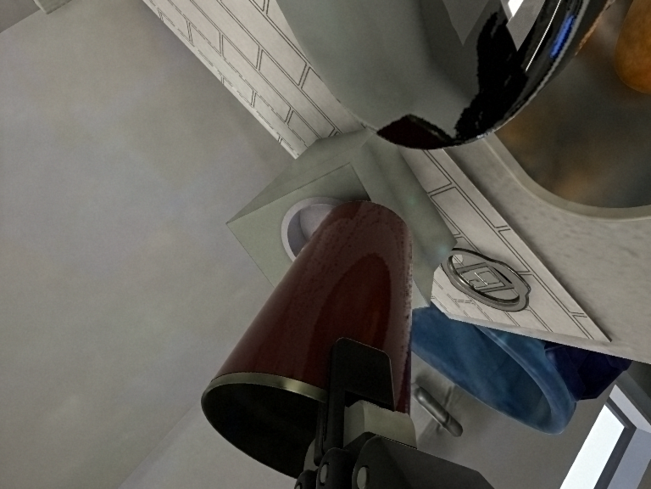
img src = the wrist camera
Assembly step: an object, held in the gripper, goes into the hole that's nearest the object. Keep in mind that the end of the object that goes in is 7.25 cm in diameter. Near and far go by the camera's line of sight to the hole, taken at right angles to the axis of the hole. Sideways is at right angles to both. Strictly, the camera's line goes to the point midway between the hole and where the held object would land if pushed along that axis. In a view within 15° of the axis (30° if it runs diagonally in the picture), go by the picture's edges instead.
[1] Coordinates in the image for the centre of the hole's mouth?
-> [328, 244]
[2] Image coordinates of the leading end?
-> [364, 240]
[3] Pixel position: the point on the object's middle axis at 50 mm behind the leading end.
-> [349, 288]
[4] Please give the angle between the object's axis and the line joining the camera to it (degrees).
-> 38 degrees
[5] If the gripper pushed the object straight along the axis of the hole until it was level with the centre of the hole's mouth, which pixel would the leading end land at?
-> [367, 235]
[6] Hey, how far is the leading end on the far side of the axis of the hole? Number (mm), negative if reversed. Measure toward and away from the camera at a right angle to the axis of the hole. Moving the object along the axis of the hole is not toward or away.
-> -25
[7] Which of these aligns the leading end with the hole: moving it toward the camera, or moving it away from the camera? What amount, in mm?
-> away, 25 mm
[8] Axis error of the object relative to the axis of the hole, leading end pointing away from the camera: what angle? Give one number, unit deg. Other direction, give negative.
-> -1
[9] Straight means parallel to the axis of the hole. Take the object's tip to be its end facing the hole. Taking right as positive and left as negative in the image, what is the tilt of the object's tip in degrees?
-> -4°
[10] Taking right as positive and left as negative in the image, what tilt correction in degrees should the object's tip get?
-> 4°
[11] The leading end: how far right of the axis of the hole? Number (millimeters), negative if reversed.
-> +23
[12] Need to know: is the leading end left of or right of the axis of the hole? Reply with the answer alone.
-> right
